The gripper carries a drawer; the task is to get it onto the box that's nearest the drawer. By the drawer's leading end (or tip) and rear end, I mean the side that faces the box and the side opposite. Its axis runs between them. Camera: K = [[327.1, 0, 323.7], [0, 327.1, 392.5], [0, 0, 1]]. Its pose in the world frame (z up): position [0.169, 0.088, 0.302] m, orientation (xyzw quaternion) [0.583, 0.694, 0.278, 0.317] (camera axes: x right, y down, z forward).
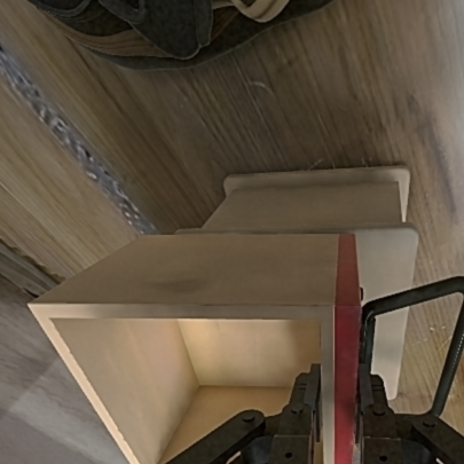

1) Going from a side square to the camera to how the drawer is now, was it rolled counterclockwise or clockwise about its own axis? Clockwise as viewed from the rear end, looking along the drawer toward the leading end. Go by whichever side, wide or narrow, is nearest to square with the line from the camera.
Counterclockwise
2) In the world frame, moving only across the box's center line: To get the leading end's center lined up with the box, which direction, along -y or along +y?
+y
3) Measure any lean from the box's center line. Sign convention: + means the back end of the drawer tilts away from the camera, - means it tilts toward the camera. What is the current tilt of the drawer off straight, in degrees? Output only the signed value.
-10
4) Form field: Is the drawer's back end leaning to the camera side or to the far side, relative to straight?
The back end leans 10° to the camera side.
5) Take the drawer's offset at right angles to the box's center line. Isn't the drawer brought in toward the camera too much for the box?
Yes
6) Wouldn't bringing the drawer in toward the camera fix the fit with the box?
No
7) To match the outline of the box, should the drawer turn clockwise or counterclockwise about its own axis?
Counterclockwise
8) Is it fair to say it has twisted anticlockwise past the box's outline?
No
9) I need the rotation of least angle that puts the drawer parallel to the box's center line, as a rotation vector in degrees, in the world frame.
[3, 9, 0]
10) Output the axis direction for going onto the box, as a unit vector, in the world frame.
[0.00, 0.00, -1.00]
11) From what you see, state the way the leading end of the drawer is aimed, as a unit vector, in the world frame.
[0.16, -0.04, -0.99]
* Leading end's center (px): x=261, y=324
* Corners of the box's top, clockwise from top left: x=166, y=235, x=420, y=227, x=396, y=401, x=235, y=394
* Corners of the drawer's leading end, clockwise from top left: x=141, y=234, x=355, y=233, x=349, y=391, x=196, y=388
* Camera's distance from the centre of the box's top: 25.0 cm
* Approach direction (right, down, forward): [0.12, -0.76, 0.64]
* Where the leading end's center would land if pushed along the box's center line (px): x=267, y=309
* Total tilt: 10 degrees
